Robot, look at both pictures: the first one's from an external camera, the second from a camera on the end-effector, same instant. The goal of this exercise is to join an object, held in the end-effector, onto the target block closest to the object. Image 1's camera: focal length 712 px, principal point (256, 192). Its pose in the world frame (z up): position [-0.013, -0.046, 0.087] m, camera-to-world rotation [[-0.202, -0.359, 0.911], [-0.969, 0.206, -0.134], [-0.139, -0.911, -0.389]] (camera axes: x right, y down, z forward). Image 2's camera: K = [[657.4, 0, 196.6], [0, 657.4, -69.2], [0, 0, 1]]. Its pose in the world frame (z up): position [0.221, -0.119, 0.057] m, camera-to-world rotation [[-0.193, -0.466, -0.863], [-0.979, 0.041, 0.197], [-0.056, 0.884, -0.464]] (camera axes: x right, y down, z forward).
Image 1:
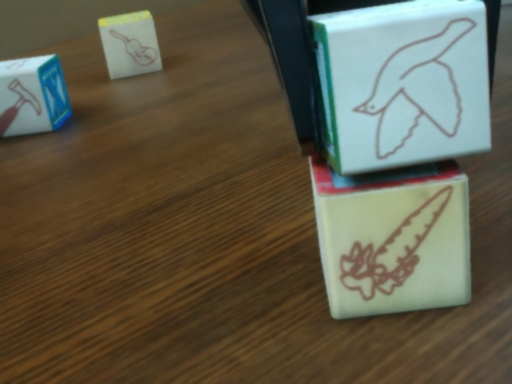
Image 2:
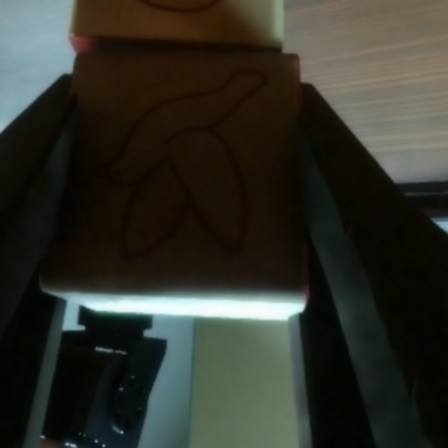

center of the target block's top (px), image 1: (381, 161)
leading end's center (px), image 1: (395, 150)
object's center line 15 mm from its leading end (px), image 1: (389, 80)
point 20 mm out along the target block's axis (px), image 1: (374, 71)
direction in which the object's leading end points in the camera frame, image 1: [0.13, 0.95, 0.29]
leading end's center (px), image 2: (196, 87)
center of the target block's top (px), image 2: (176, 72)
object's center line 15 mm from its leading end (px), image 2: (190, 189)
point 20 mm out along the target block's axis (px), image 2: (166, 211)
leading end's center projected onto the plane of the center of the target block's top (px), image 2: (197, 73)
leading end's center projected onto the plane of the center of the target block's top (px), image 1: (396, 159)

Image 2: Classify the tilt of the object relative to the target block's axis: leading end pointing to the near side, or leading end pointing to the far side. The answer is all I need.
far side

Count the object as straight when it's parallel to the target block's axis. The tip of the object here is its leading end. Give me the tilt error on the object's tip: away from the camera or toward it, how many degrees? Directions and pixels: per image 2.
Away from the camera, 6°

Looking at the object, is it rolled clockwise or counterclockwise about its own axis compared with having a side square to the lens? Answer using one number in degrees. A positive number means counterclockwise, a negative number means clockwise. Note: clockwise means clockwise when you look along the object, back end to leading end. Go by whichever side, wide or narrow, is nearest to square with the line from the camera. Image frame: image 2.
+7

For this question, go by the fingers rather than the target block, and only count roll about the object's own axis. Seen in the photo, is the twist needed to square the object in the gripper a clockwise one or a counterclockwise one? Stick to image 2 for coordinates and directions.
It's a clockwise twist.

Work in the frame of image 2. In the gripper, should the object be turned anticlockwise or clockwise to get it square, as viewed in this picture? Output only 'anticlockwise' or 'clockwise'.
clockwise

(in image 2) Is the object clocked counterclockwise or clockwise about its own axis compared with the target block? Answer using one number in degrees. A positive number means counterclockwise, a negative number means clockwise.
+6

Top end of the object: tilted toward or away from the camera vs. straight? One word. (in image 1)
away

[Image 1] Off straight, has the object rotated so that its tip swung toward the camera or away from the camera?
Toward the camera

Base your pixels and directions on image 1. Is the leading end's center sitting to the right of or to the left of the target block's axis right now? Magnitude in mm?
3.2 mm right

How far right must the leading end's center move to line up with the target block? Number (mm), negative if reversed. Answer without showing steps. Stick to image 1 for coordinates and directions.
-3.2
